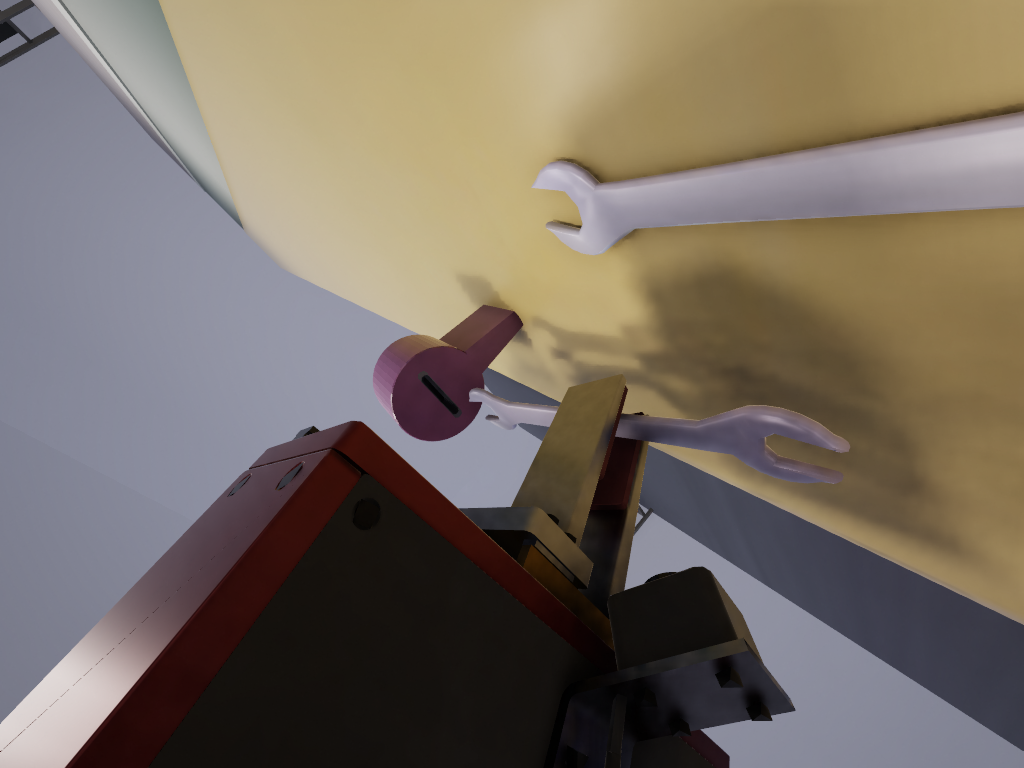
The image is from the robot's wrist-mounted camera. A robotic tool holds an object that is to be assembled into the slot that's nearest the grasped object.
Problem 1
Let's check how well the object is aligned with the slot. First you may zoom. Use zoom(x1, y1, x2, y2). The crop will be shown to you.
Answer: zoom(350, 280, 580, 510)
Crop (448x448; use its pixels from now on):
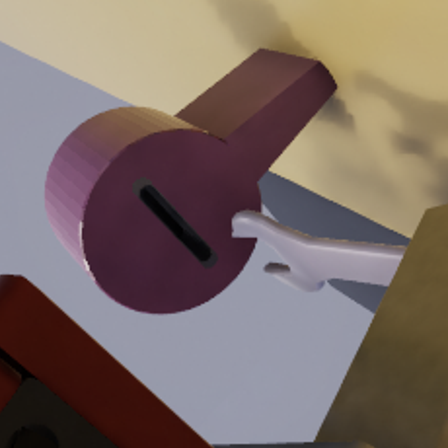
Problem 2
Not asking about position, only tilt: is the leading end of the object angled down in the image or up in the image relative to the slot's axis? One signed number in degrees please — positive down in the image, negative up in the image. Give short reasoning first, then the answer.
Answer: Leading end at (249, 248)
50 mm back along its center line: (351, 262)
If it were straight, that would be at (341, 311)
The difference has a component of 43.7 px up in the image
At about 3.75 px/mm, that's 43.7 / 3.75 = 11.7 mm
Its rear end leans asin(11.7 / 50) = 14° that way, so its leading end points down in the image
Answer: +14
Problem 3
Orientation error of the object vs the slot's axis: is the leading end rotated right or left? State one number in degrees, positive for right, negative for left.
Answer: -4
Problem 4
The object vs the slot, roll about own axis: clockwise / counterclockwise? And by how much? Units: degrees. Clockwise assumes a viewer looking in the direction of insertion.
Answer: Clockwise, 1°
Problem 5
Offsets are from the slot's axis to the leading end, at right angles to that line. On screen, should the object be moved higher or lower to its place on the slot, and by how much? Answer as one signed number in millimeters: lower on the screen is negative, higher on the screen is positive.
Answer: +6.0 mm
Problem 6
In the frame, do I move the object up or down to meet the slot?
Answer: up
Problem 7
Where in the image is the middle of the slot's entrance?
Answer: (177, 224)
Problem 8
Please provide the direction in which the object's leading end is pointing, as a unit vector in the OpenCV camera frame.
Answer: [-0.57, -0.02, 0.82]
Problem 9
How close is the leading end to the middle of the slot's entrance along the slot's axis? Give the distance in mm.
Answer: 15.4 mm
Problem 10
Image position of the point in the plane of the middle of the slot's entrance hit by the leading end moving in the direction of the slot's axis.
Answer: (227, 233)
